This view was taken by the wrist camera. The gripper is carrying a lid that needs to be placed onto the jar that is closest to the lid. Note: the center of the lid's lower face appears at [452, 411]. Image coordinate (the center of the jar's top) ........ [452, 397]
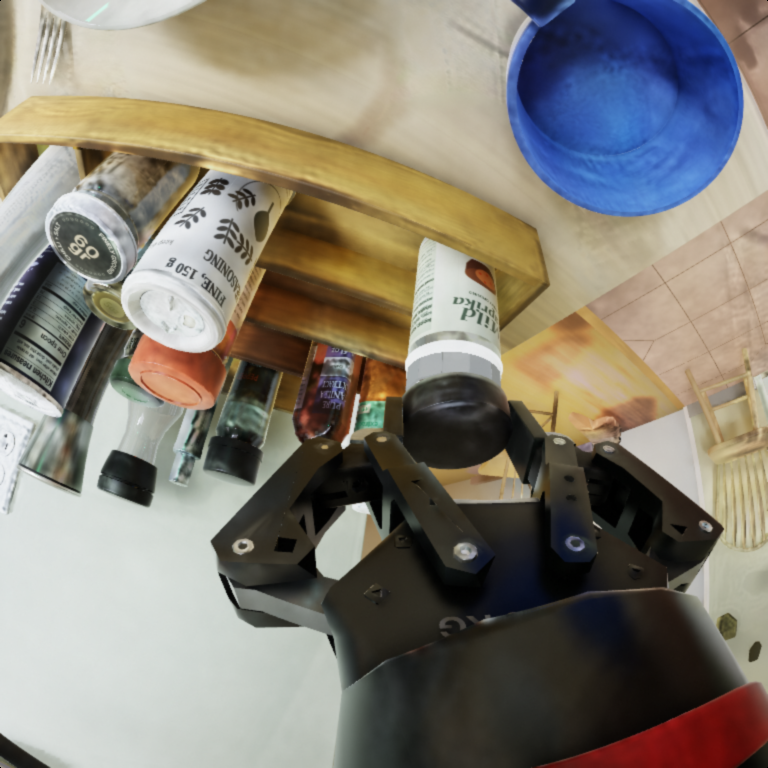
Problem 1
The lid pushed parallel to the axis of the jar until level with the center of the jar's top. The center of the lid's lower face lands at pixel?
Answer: [453, 397]

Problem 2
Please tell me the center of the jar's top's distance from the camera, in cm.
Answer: 17.7 cm

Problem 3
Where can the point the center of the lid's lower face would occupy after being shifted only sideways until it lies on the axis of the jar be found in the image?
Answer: [452, 412]

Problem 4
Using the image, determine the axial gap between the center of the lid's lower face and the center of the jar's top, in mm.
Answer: 7 mm

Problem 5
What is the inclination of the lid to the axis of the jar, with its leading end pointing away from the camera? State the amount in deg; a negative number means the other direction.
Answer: 14

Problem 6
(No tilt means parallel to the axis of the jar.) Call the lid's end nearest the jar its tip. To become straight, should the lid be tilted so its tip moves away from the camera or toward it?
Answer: It should be tilted so its tip moves toward the camera.

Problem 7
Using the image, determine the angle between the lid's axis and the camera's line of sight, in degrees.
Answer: 50 degrees

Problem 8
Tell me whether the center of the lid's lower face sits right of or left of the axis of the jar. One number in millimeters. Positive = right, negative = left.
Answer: 0

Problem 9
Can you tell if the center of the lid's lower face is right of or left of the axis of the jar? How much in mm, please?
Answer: 0 mm

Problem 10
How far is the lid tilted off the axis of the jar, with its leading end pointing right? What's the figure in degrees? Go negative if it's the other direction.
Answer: -7

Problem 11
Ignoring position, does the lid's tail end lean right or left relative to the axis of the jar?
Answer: right

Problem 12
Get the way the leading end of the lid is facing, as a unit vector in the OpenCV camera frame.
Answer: [0.04, -0.71, 0.70]

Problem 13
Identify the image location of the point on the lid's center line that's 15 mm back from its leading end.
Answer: [455, 438]
